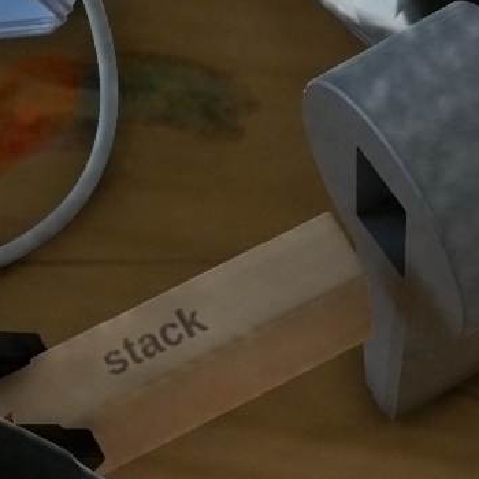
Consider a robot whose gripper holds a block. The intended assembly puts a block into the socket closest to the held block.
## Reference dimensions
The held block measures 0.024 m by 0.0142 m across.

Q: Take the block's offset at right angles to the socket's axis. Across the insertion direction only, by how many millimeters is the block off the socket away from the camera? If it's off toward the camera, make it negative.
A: +10.3 mm
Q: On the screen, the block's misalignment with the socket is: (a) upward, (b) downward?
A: (b) downward
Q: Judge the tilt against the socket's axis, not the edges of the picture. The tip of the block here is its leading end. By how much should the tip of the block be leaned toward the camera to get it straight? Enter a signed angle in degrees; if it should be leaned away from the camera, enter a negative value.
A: -4°
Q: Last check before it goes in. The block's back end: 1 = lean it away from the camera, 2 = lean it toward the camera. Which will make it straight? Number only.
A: 2
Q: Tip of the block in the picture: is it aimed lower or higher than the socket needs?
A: lower
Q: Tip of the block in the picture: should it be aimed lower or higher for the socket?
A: higher
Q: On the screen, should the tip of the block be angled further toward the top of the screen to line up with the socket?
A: Yes
